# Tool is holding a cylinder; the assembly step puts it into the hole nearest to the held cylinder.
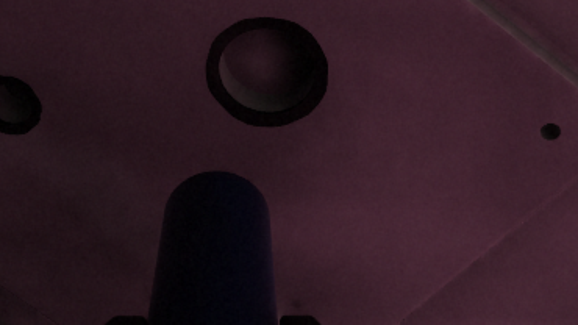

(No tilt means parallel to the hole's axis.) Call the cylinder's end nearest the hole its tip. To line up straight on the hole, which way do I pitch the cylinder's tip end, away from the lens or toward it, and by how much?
Toward the lens, 9°
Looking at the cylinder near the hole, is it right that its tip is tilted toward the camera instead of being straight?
No
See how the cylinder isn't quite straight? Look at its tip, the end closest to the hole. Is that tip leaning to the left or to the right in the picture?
Left
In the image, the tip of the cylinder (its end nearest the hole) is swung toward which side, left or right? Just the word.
left
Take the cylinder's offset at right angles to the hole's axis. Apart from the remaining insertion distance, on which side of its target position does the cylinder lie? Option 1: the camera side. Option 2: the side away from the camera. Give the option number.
2
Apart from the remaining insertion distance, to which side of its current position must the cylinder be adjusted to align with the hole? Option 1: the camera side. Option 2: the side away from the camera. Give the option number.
1
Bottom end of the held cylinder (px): (216, 217)
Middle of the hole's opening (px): (266, 72)
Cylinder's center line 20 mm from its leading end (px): (214, 296)
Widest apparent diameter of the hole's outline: 97 px
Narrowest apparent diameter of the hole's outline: 84 px
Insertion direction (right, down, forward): [0.14, -0.38, 0.91]
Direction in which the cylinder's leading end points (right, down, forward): [0.02, -0.25, 0.97]
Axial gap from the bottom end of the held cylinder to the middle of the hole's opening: 29 mm
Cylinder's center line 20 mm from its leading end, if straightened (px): (196, 313)
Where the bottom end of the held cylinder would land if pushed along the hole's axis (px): (238, 116)
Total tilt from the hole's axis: 11°
